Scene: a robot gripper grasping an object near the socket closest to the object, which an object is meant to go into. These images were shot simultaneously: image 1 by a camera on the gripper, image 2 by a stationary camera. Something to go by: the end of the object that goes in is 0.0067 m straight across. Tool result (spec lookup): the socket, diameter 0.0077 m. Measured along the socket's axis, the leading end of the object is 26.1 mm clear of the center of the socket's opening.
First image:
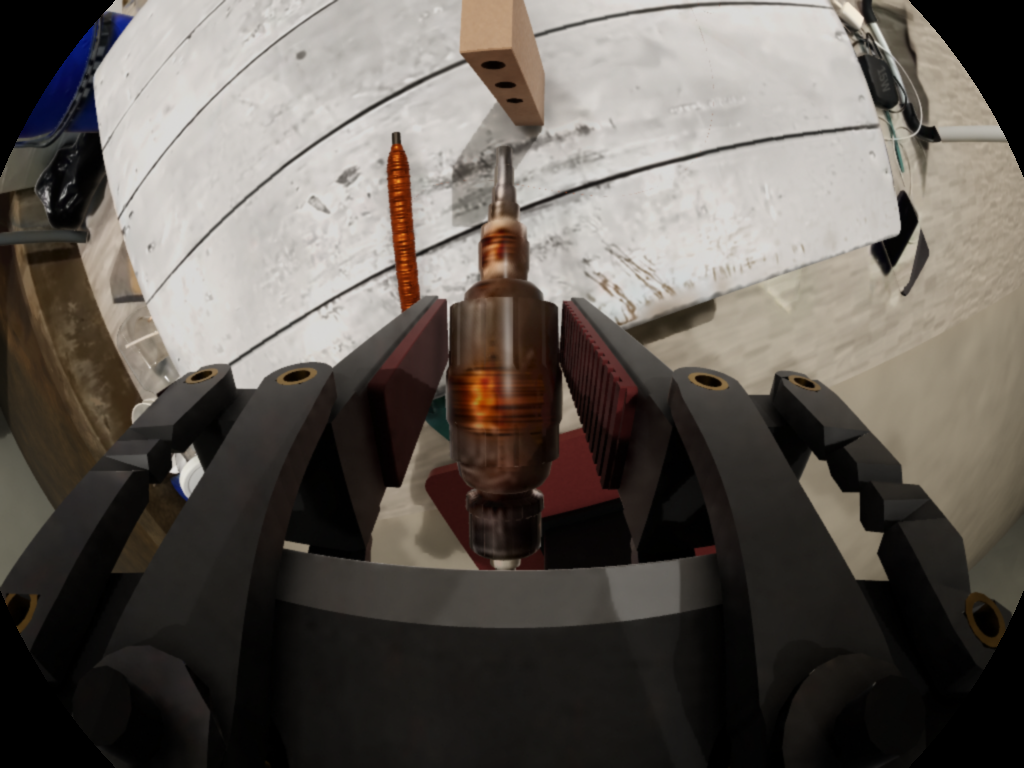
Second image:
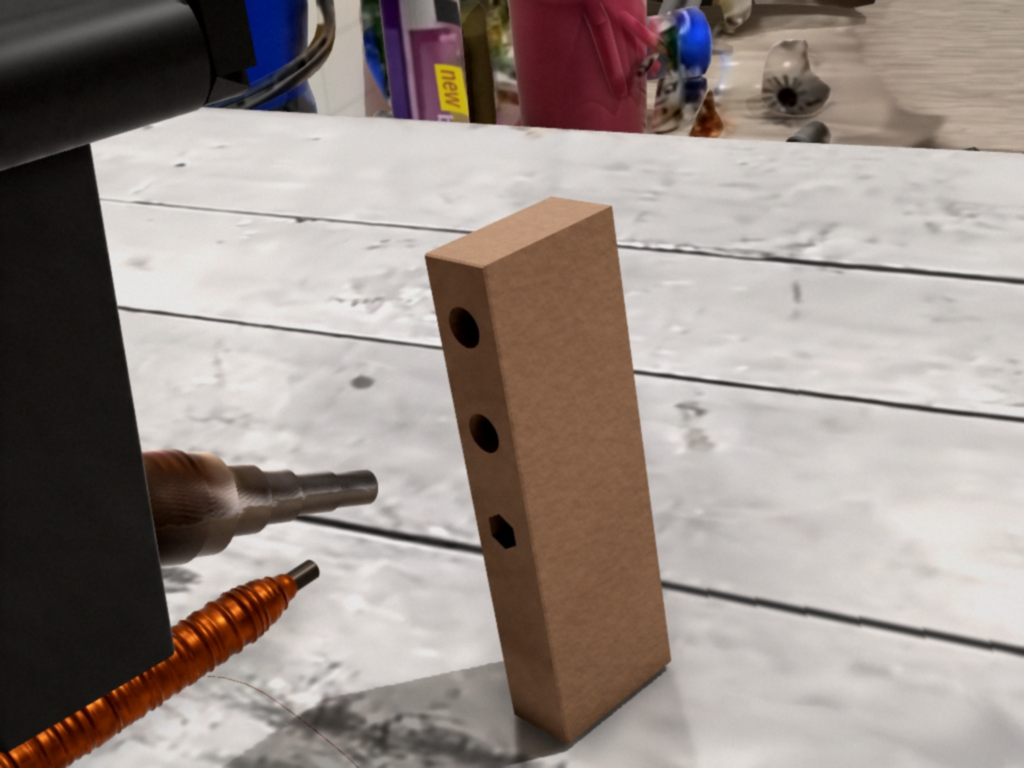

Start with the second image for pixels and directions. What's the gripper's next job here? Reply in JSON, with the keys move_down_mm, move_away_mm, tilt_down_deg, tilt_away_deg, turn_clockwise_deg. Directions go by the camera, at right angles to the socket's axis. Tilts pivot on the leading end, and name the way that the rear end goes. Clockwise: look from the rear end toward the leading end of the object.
{"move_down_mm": 1.8, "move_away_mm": 1.8, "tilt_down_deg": 17, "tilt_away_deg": 18, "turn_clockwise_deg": 0}
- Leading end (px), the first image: (504, 148)
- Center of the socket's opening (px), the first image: (505, 85)
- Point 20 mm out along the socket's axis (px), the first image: (504, 134)
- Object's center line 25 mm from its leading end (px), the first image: (504, 208)
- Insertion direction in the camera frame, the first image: [0.02, -0.91, -0.42]
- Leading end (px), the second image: (369, 486)
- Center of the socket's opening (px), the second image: (483, 433)
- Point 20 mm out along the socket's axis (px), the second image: (398, 482)
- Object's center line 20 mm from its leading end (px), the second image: (273, 496)
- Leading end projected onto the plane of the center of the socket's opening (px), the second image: (483, 421)
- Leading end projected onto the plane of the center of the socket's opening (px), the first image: (505, 82)
